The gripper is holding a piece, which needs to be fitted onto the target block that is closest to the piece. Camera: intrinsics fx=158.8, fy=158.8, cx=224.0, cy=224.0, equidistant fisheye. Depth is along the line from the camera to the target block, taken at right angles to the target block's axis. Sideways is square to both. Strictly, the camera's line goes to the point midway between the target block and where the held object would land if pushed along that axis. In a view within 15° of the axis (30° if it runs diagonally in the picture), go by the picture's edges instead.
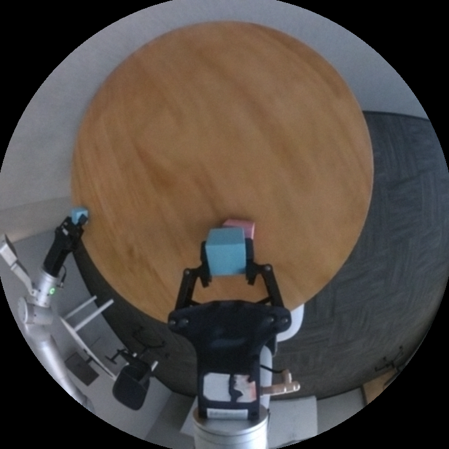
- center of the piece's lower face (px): [227, 242]
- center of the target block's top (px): [236, 240]
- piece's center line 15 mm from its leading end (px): [227, 250]
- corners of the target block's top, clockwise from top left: [221, 224], [253, 227], [249, 256], [220, 252]
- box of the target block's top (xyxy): [220, 224, 253, 256]
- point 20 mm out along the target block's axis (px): [232, 248]
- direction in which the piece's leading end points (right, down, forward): [0.05, -0.40, 0.91]
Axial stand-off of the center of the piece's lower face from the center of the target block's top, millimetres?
Hard to tell at this size: probably 0 to 14 mm. A closer look would help.
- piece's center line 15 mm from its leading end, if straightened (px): [224, 247]
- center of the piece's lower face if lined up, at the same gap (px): [235, 243]
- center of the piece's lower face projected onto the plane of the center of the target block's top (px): [229, 240]
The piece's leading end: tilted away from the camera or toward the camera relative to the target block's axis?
toward
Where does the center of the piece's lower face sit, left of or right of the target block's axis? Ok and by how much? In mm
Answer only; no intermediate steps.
6 mm left
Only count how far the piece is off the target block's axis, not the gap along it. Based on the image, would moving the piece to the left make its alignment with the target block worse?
Yes
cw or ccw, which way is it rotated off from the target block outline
ccw
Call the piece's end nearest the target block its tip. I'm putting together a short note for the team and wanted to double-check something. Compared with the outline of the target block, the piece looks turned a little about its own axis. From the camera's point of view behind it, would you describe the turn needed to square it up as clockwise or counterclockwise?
Clockwise
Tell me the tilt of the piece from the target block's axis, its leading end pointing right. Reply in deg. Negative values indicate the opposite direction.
-14
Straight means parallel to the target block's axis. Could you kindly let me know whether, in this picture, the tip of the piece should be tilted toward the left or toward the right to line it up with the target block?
The tip should be tilted toward the right.
